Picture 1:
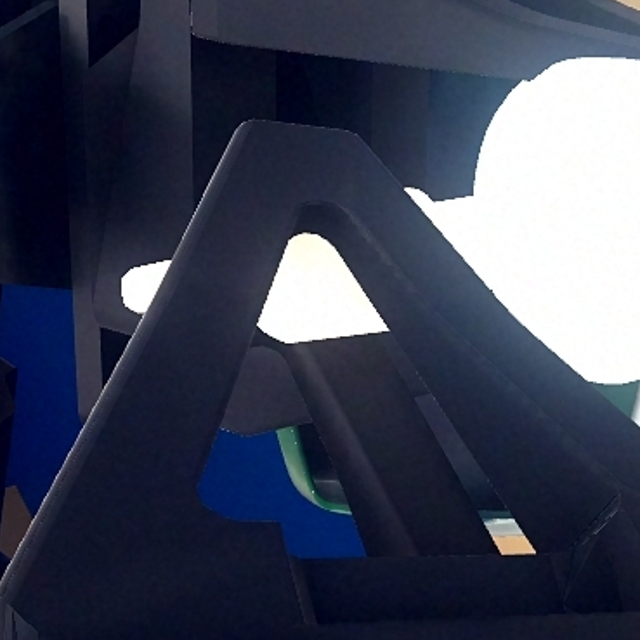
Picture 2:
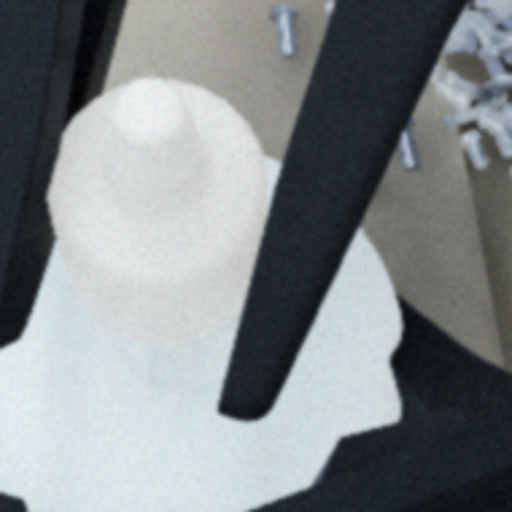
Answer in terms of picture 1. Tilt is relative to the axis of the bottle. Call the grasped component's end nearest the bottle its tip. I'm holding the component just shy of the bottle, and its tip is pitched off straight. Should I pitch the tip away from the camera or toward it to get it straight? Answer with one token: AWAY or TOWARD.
AWAY

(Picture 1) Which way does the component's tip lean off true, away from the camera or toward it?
Toward

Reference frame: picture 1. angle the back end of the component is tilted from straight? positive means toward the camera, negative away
-4°

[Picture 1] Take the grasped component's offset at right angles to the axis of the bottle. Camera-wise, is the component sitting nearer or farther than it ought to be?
nearer

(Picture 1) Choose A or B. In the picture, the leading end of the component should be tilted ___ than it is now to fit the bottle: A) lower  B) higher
B

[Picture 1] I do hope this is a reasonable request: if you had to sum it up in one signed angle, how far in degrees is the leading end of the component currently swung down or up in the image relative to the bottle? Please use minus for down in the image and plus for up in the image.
-4°

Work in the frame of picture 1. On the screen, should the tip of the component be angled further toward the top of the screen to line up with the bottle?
Yes
